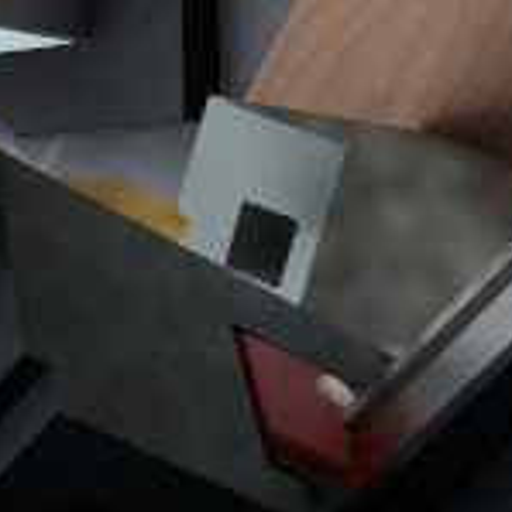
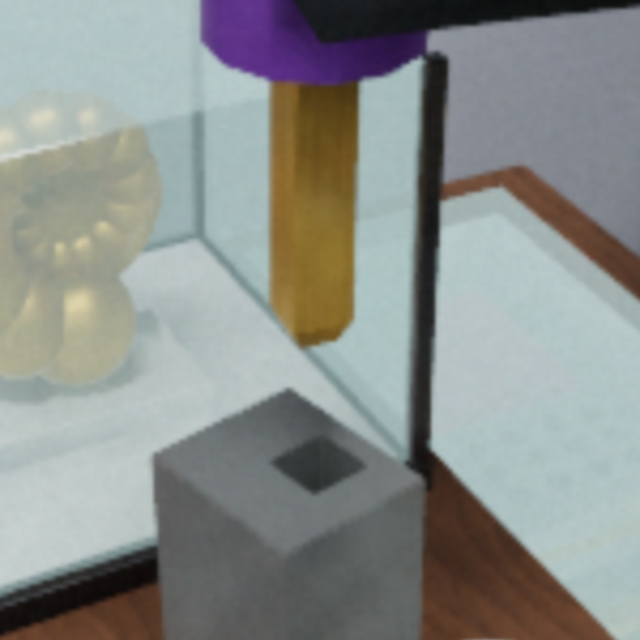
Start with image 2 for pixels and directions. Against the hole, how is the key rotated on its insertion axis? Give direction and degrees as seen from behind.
Clockwise 17°

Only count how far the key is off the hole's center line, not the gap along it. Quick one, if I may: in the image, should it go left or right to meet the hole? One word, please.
right
